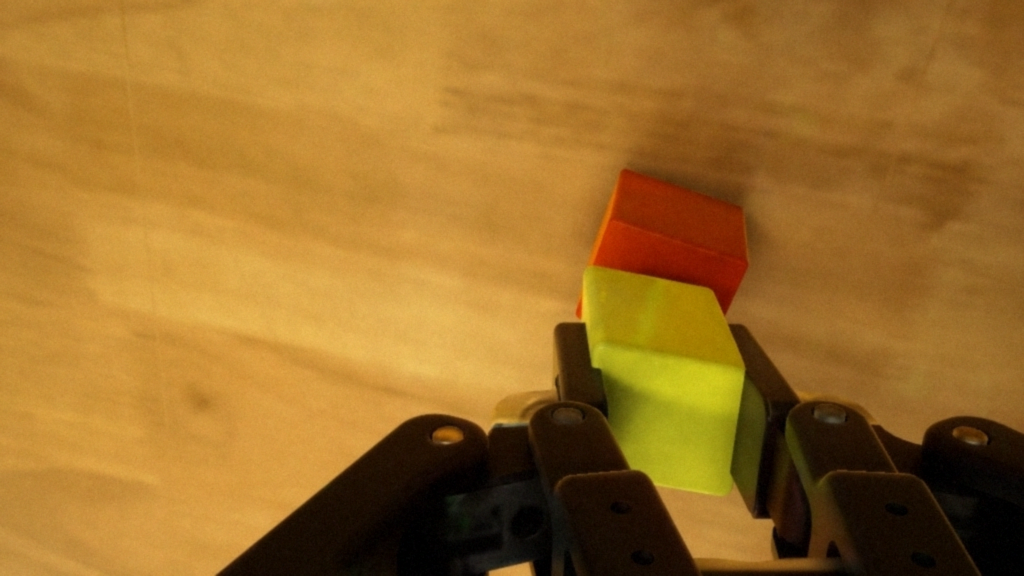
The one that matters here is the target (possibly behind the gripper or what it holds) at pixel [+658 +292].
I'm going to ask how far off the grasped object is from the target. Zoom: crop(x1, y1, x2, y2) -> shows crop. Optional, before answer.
crop(430, 110, 810, 490)
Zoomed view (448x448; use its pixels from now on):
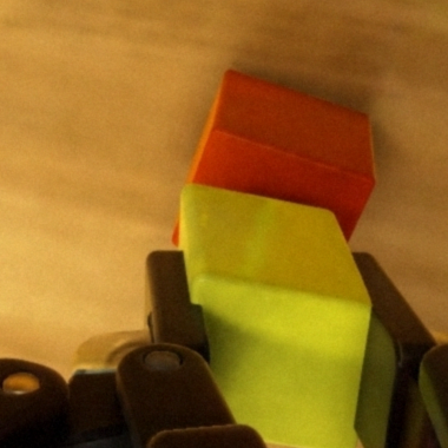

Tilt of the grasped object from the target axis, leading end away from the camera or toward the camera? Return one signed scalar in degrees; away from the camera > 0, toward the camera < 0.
2.9

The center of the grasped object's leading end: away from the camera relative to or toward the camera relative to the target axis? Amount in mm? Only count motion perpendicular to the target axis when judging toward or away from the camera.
away, 3.1 mm

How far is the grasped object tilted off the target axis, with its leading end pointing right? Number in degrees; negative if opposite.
-10.1

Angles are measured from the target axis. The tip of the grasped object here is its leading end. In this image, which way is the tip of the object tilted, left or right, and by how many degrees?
Left, 10.1 degrees
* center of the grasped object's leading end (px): [253, 263]
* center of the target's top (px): [269, 214]
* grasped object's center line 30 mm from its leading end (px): [276, 356]
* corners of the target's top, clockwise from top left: [212, 124], [379, 181], [321, 298], [167, 245]
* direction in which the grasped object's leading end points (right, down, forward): [0.02, -0.44, 0.90]
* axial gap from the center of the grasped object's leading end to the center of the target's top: 14.0 mm
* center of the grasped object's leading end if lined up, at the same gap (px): [265, 250]
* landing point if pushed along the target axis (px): [257, 227]
